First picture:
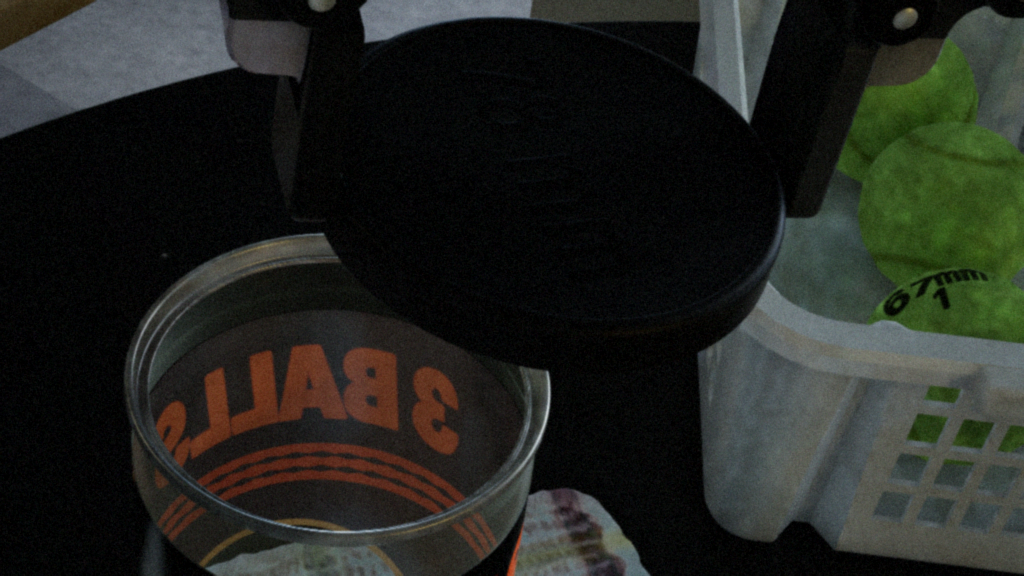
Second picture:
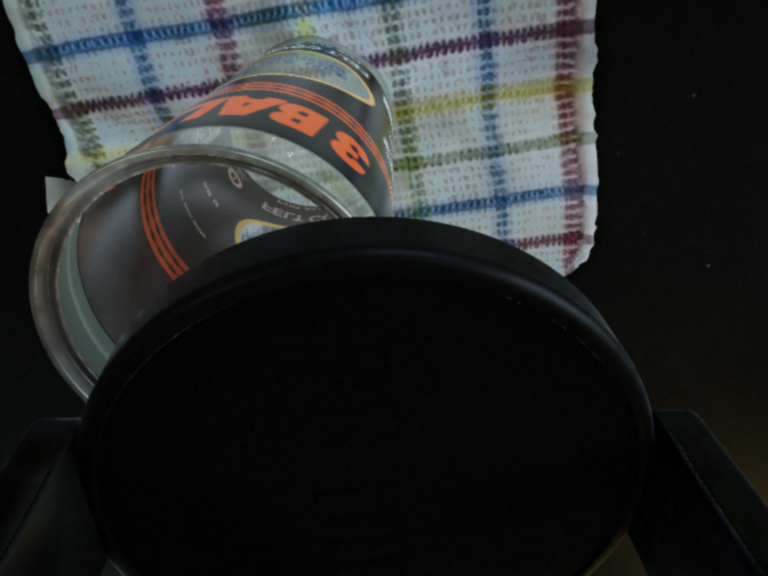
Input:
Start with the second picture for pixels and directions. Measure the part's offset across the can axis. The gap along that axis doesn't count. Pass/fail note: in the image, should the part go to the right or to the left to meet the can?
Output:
To the left
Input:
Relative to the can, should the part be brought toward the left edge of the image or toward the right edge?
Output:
It should be brought toward the left edge.
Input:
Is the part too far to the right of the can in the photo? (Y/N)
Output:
Y
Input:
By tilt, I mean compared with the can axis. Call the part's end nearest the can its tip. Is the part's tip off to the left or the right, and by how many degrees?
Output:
The left, 4°
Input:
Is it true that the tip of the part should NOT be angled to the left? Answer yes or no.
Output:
yes
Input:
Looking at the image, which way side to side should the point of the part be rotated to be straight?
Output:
Right
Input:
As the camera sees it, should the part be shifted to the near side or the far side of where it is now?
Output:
the far side
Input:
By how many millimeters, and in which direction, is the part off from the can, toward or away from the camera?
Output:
9.5 mm toward the camera
